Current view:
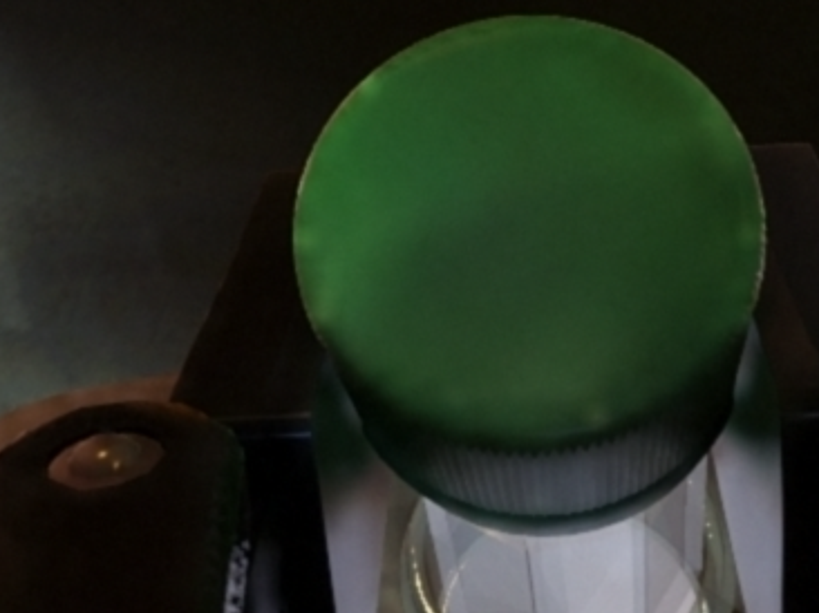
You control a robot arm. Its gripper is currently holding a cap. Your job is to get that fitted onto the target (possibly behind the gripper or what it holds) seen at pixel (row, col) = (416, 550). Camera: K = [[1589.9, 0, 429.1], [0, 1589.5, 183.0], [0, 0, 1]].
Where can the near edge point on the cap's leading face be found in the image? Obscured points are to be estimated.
(559, 538)
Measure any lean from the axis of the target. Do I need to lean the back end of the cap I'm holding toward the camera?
No.
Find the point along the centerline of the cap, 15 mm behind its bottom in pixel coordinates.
(532, 265)
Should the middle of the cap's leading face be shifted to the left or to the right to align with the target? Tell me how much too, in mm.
0.2 mm right
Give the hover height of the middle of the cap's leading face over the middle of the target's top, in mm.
5.6
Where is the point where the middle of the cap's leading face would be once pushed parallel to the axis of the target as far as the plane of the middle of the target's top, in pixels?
(546, 394)
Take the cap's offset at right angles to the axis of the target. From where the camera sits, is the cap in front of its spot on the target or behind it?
behind
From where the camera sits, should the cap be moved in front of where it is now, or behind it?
in front
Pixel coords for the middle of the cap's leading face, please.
(542, 346)
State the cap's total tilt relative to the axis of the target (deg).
17.3
